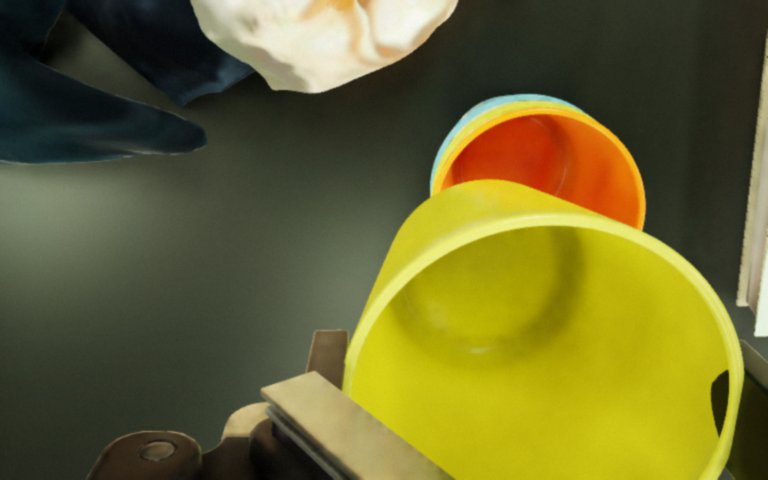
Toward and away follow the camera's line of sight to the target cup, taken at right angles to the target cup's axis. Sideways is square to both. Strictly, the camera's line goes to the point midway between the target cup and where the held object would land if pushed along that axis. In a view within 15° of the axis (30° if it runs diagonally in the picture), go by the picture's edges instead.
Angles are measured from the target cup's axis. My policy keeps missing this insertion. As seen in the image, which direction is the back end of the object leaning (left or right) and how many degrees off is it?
Right, 4 degrees

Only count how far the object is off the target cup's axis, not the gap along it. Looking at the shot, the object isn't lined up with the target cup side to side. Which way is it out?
Left

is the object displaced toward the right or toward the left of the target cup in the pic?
toward the left

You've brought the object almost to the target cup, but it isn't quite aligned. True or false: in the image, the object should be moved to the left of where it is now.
False
